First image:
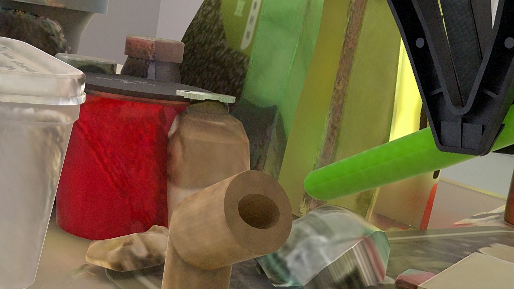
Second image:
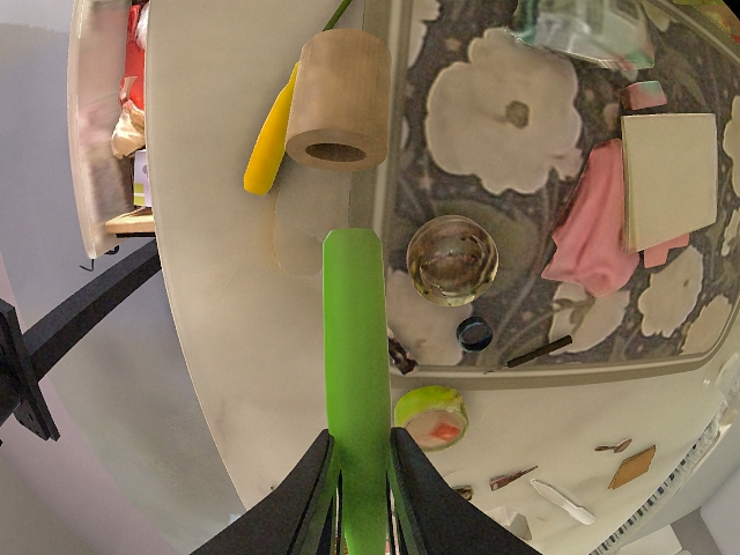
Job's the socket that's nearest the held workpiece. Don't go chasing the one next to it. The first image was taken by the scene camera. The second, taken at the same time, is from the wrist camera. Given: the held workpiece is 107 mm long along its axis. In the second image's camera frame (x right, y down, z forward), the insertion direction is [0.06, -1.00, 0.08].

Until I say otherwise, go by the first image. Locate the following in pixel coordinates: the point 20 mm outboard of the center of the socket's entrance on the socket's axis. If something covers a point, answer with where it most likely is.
(294, 198)
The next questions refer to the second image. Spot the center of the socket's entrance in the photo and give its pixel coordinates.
(335, 153)
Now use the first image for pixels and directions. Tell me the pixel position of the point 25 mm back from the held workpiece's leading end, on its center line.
(373, 168)
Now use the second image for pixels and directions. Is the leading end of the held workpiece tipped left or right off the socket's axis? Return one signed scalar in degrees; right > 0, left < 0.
-6
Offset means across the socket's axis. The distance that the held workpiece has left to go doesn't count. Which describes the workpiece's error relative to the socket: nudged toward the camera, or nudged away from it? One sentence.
It's nudged toward the camera.
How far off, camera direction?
3.0 mm too close to the camera.
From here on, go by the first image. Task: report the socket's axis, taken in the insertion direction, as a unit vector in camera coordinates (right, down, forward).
[-0.58, 0.28, 0.76]
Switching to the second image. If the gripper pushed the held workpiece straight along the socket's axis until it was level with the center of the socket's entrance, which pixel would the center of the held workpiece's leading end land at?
(358, 150)
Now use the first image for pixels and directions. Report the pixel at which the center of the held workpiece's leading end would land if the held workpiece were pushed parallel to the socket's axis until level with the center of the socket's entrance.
(272, 203)
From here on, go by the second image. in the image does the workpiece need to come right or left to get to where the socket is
left
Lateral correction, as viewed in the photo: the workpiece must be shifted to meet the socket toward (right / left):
Left
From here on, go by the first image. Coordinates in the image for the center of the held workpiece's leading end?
(315, 187)
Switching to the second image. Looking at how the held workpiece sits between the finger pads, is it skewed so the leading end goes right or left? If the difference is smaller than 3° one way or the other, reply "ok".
ok
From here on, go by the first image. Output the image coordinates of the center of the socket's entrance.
(259, 211)
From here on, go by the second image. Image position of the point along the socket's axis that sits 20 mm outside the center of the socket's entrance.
(329, 217)
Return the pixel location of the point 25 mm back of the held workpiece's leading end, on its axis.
(355, 324)
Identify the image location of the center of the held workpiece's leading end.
(352, 231)
